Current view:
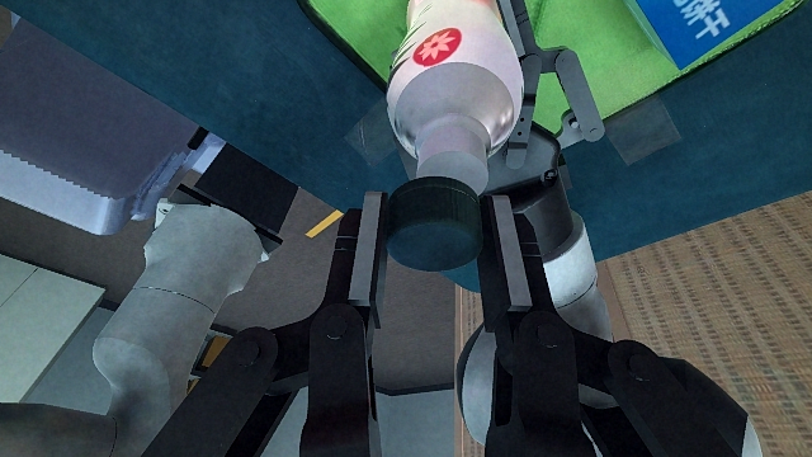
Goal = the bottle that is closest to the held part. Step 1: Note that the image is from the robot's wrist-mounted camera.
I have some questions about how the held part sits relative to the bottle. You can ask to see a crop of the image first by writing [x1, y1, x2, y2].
[320, 110, 500, 290]
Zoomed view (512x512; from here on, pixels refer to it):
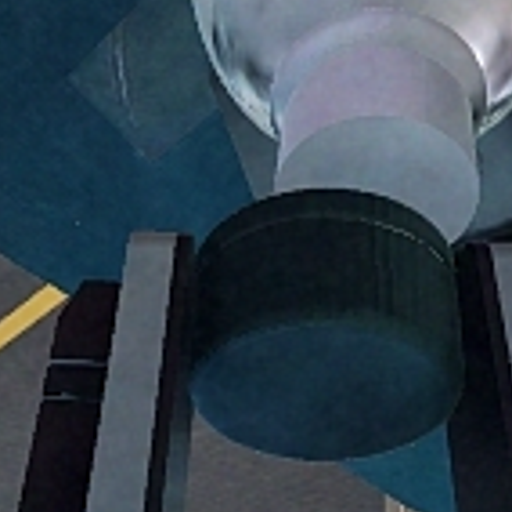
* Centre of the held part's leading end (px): x=322, y=278
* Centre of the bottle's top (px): x=375, y=200
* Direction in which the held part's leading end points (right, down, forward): [0.03, -0.81, 0.58]
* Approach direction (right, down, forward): [0.10, -0.78, 0.62]
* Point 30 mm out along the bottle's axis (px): x=372, y=382
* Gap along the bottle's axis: 15 mm
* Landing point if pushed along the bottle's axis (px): x=327, y=193
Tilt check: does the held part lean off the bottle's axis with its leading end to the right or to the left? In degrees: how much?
Left, 4°
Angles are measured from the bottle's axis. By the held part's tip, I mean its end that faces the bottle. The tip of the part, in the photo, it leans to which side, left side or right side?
left
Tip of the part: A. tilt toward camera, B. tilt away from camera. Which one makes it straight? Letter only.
B
